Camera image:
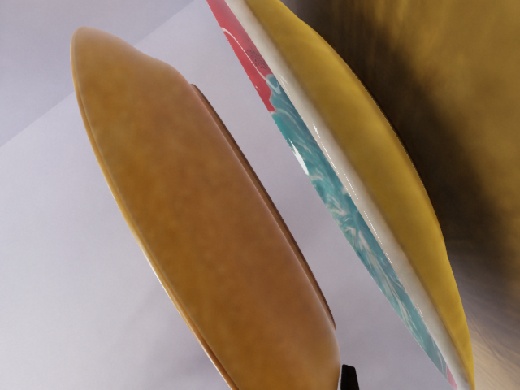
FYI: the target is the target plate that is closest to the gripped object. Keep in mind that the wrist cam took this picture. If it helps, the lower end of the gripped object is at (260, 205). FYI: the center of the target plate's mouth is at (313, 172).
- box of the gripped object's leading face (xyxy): [193, 82, 337, 328]
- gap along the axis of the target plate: 33.1 mm
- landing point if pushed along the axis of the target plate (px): (314, 172)
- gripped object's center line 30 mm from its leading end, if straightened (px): (213, 233)

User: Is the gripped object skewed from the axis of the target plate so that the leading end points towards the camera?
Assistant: no

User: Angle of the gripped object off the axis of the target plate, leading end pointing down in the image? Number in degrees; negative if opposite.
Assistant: 1
